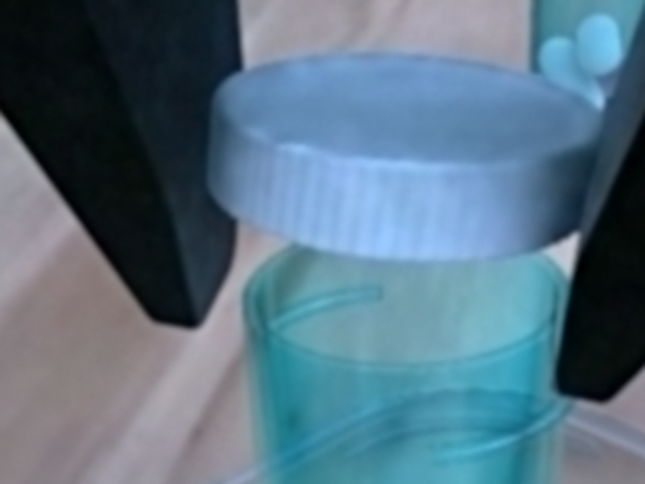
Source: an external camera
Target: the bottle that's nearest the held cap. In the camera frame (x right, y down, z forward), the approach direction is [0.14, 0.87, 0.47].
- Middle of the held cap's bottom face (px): (393,190)
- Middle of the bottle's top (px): (401,288)
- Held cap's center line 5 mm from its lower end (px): (401,122)
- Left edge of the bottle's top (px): (240,291)
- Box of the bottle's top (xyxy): [240, 220, 574, 370]
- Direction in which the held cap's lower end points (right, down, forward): [0.01, 0.89, 0.46]
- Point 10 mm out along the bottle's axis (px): (400,158)
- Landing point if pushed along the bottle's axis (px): (394,272)
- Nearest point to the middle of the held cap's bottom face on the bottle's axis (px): (400,204)
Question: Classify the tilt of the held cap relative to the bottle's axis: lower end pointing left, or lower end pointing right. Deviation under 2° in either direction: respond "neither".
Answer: Left
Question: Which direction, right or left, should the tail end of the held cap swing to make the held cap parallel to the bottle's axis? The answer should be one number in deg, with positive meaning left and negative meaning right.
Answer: 7
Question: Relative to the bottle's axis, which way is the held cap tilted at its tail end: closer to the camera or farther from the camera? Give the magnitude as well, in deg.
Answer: 3° farther
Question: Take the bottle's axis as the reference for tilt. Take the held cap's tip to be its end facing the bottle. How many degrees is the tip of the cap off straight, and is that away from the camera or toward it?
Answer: 3°, toward the camera
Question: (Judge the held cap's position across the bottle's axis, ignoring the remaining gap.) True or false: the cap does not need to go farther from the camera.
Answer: True
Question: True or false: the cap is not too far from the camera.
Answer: False
